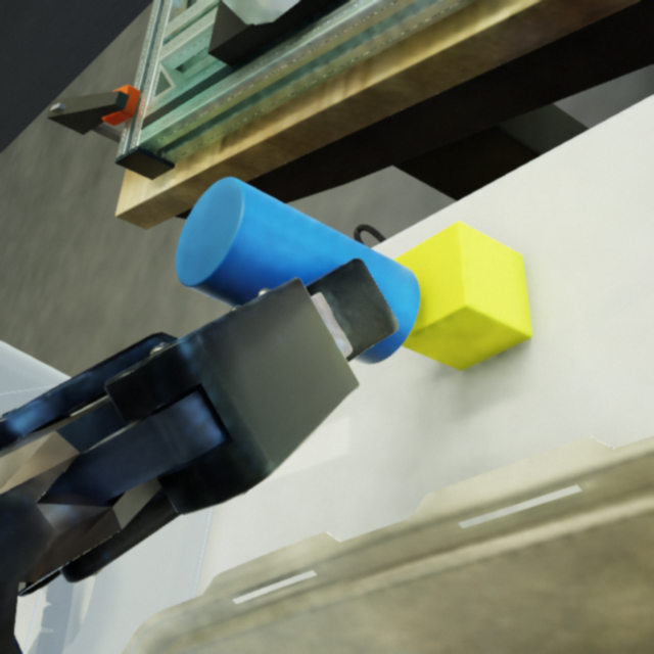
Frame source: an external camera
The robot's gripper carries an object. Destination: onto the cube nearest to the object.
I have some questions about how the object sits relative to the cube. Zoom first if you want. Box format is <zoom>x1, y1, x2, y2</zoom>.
<zoom>150, 160, 520, 530</zoom>
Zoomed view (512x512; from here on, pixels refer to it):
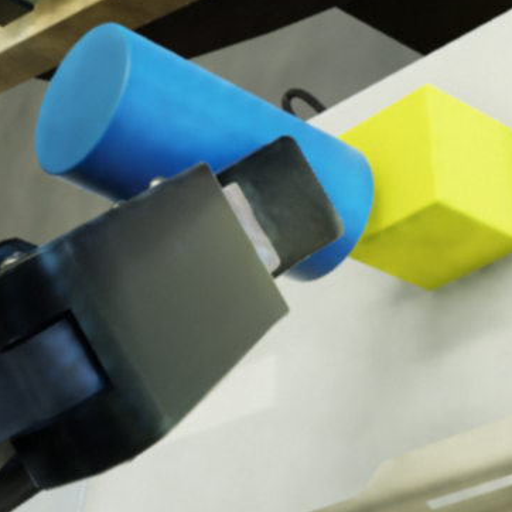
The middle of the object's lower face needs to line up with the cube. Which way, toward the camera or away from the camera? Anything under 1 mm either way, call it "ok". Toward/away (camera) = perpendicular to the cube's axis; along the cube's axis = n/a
Toward
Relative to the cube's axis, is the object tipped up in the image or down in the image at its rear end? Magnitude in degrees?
Up, 1.1°
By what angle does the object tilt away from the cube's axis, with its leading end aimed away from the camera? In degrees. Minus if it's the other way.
-0.9
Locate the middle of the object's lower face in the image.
(322, 213)
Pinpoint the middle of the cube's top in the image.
(381, 167)
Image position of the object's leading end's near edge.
(363, 234)
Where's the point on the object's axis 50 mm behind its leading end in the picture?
(128, 120)
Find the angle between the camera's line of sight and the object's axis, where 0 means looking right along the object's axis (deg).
53.4°
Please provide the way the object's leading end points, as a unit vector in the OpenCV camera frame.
[0.76, 0.34, 0.56]
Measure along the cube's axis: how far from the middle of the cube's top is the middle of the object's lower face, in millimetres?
3 mm
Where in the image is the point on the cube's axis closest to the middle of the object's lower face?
(370, 162)
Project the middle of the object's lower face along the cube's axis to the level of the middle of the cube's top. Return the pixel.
(333, 218)
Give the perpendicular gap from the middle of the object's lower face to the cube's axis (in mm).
15 mm
